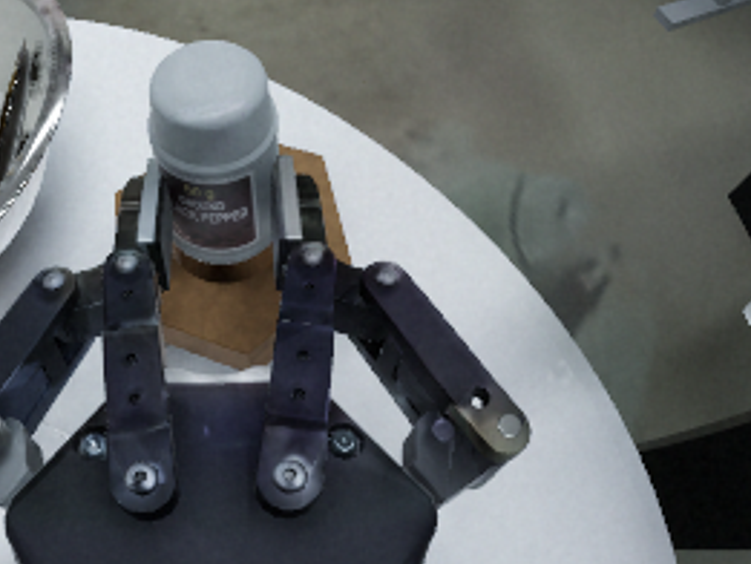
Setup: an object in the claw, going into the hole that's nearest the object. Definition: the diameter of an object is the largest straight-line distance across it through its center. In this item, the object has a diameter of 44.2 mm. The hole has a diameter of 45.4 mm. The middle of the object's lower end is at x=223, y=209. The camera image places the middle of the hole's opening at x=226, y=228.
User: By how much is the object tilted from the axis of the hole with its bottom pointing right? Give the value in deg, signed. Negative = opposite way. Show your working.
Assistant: Bottom at x=223, y=209
50 mm back along its center line: x=213, y=121
If it were straight, that would be at x=202, y=125
The difference has a component of 11.2 px right
At about 3.5 px/mm, that's 11.2 / 3.5 = 3.2 mm
Its top leans asin(3.2 / 50) = 4° that way, so its bottom points left
Answer: -4
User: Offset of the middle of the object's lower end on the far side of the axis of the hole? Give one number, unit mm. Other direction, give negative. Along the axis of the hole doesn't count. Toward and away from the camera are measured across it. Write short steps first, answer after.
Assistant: Bottom at x=223, y=209, hole at x=226, y=228
Gap along the axis ≈ 14.7 mm
Pushed straight in, it lands at x=228, y=227
Its miss has a component of 0.2 px away from the camera
Scale that way ≈ 2.32 px/mm
Offset = 0.2 / 2.32 = 0.1 mm
Answer: 0.1
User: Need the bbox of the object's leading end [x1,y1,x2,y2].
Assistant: [163, 159, 285, 265]
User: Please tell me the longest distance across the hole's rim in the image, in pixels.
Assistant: 118
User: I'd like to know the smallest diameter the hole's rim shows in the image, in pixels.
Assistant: 105
